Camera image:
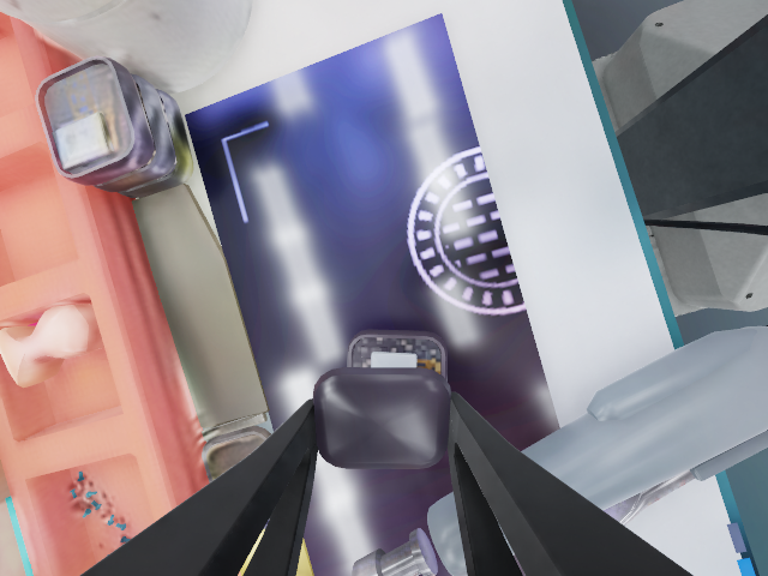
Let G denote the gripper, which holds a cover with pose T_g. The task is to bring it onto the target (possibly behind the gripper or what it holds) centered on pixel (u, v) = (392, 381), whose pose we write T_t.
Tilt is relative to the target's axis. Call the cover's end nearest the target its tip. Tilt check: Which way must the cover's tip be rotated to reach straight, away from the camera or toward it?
The tip must be rotated 12° away from the camera.

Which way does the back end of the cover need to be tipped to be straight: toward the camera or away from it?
The back end needs to be tipped toward the camera.

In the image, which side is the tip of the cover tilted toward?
Left
